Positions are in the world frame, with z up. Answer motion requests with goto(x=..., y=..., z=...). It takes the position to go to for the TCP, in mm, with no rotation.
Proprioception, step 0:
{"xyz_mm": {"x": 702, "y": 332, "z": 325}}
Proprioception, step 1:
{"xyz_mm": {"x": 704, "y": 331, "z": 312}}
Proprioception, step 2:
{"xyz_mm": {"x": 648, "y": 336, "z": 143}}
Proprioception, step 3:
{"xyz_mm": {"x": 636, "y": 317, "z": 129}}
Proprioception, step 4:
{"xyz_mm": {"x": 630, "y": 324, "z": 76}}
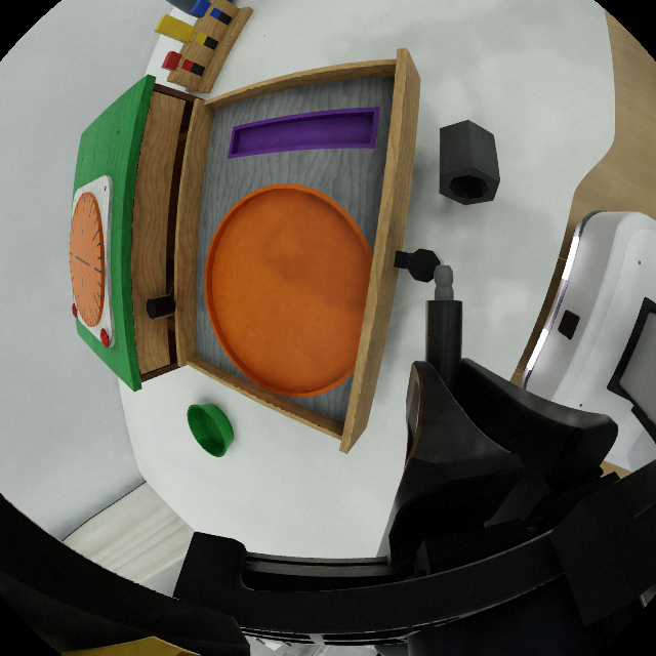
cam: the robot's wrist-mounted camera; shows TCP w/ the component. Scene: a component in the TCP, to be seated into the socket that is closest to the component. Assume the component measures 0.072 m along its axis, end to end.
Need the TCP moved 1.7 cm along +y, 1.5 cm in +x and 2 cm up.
goto(x=645, y=341, z=96)
